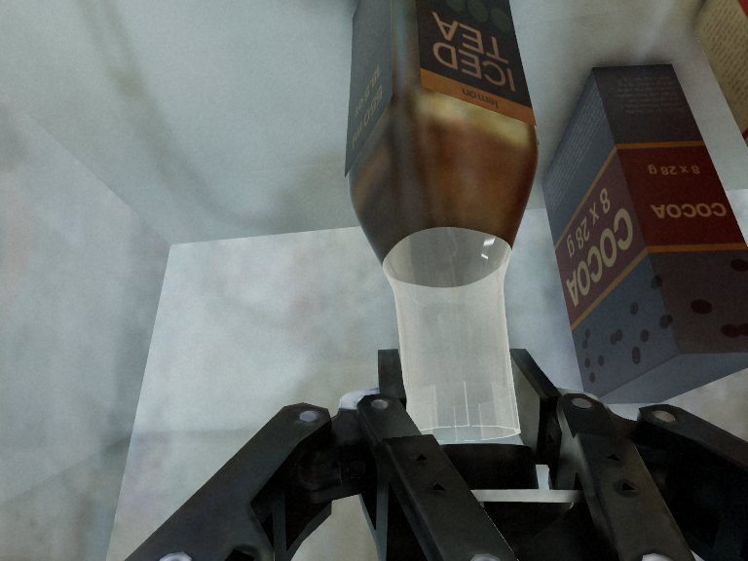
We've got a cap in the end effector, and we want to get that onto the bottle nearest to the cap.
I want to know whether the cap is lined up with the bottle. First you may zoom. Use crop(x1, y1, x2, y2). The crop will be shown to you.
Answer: crop(350, 360, 540, 550)
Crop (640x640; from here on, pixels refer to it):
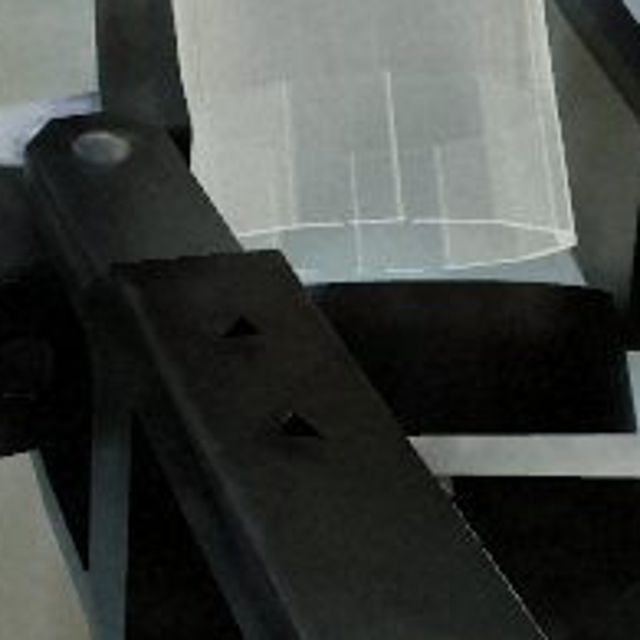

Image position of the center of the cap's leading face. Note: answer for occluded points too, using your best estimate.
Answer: (384, 304)

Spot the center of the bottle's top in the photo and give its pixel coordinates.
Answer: (378, 250)

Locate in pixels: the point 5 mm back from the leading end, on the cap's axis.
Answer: (389, 363)

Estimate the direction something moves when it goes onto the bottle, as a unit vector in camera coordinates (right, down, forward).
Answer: [-0.01, -0.90, 0.43]

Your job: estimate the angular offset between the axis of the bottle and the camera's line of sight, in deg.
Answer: 83°

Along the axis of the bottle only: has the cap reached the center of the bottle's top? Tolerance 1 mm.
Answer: no

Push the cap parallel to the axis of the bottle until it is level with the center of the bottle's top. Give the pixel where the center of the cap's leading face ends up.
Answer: (379, 252)

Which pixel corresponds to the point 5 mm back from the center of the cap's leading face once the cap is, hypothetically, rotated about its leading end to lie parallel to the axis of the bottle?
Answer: (389, 363)

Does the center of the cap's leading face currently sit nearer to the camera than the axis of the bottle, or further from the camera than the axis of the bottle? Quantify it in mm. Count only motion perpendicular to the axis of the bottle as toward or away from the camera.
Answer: Hard to tell from this view: somewhere between 3 mm nearer and 7 mm further. A closer look or another angle would help.

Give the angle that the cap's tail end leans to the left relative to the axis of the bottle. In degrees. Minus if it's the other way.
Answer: 0

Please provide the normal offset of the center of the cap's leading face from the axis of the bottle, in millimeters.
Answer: 2 mm
